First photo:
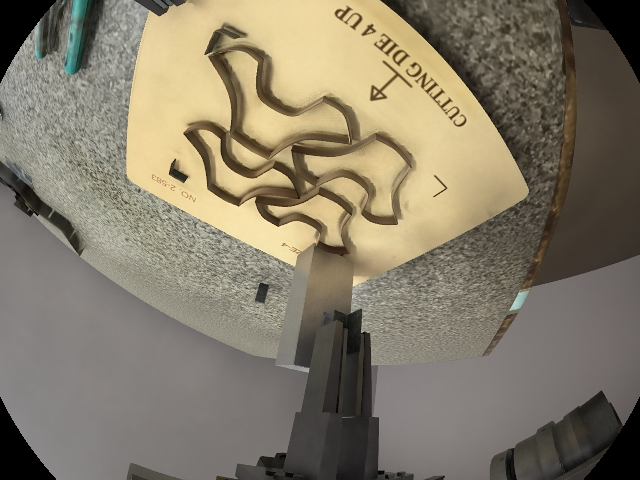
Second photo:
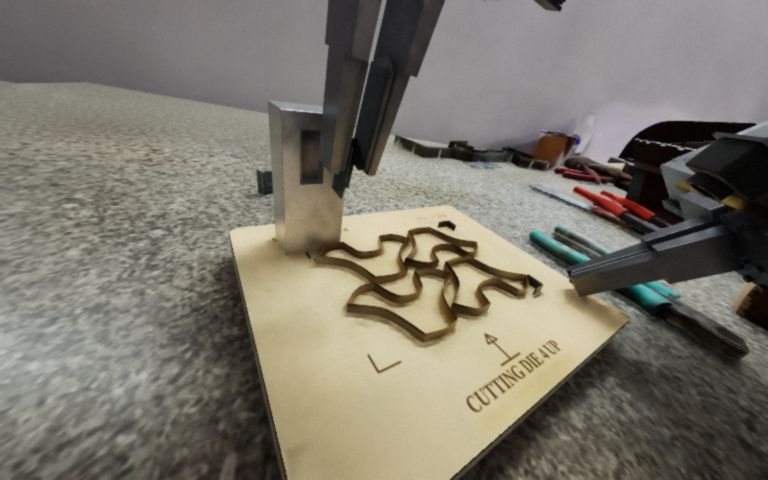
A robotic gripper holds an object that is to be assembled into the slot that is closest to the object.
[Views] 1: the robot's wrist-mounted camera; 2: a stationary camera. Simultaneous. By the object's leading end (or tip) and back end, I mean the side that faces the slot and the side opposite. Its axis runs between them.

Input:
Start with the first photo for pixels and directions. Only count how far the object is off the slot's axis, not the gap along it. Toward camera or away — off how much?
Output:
9.1 mm toward the camera.
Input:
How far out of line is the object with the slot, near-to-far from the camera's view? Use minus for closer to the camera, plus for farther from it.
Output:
-9.1 mm
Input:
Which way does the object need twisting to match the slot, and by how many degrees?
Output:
Counterclockwise, 4°
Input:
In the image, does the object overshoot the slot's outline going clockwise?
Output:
Yes.
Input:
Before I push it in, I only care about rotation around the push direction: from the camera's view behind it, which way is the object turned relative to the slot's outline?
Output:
Clockwise
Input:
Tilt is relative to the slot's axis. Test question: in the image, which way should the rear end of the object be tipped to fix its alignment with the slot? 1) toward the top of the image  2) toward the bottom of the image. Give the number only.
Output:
2
